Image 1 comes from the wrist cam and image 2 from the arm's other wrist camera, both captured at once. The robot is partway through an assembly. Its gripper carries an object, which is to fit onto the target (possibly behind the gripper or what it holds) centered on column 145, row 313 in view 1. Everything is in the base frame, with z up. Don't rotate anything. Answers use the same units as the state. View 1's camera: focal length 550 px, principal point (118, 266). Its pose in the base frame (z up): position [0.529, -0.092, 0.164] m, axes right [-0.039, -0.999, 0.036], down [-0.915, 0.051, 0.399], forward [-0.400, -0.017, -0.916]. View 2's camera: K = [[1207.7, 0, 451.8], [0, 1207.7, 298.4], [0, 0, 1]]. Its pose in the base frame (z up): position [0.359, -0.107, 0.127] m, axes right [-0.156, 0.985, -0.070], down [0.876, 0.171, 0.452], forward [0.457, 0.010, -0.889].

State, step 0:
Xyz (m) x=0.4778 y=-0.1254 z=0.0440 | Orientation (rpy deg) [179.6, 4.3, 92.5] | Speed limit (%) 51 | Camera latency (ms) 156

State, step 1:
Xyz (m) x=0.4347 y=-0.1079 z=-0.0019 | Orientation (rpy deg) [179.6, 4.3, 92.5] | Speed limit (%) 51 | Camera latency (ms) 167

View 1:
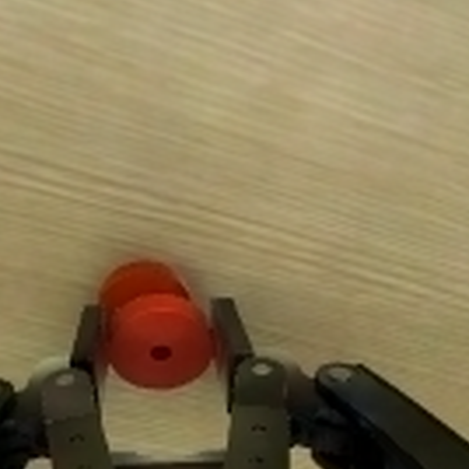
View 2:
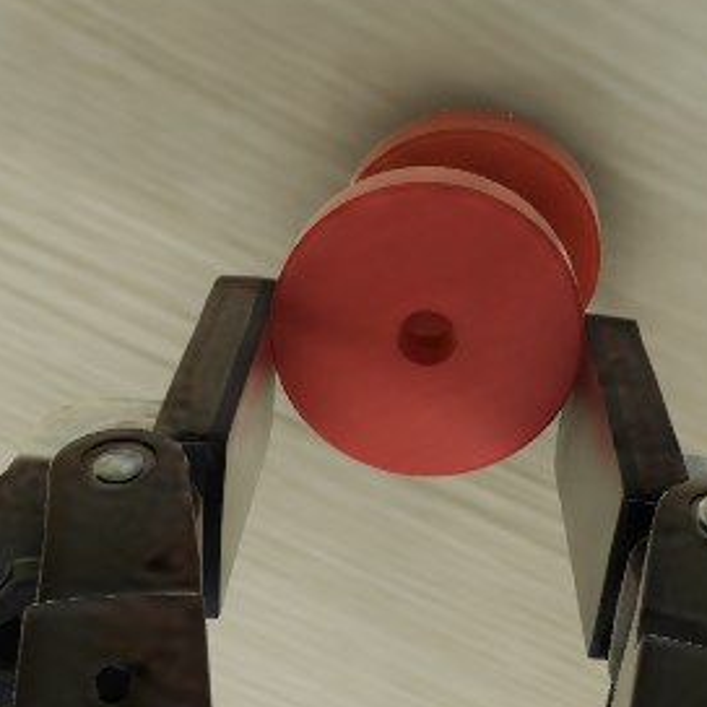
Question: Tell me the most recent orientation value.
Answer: [179.6, 4.3, 92.5]
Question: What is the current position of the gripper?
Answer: x=0.4347 y=-0.1079 z=-0.0019
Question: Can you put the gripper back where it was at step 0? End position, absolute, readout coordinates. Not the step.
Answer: x=0.4778 y=-0.1254 z=0.0440
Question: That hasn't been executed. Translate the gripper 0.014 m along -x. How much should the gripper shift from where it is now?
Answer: x=-0.0140 y=0.0000 z=0.0000
